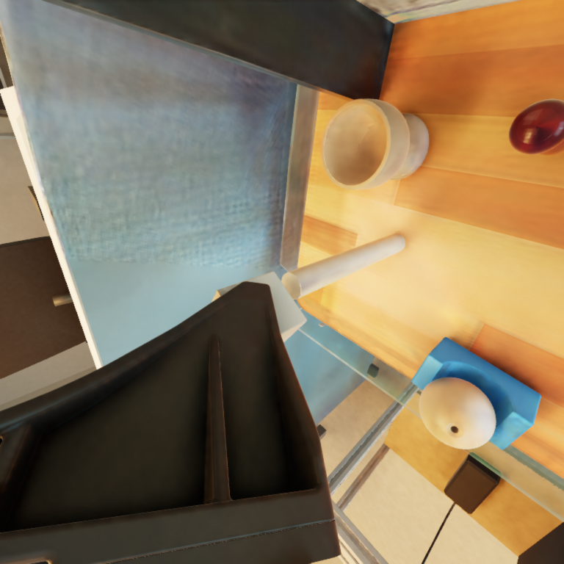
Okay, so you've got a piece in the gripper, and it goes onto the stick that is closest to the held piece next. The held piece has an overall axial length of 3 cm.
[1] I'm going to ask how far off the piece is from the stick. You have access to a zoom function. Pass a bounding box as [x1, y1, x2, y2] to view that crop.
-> [230, 260, 340, 370]
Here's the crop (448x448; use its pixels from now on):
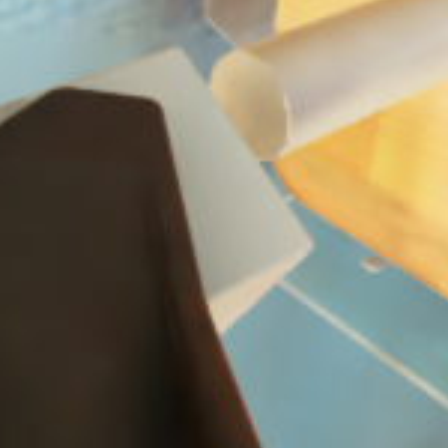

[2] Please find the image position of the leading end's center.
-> (195, 201)

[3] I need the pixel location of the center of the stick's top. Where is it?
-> (247, 107)

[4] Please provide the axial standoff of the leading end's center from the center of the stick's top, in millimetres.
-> 14.9 mm

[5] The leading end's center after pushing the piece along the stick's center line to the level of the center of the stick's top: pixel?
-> (282, 161)

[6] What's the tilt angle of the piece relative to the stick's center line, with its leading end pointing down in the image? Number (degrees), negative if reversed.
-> 1

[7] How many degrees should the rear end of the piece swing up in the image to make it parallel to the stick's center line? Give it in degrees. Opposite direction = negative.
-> -1

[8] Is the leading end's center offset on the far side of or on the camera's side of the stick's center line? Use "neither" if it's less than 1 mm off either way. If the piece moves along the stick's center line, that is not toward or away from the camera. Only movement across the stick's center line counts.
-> Camera's side

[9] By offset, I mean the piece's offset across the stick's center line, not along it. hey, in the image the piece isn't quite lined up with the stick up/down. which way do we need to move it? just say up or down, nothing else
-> up

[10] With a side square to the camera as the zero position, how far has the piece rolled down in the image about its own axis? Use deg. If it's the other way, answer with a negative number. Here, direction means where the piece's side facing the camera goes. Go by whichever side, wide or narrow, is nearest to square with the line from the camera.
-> -16

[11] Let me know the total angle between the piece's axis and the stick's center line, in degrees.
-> 1°
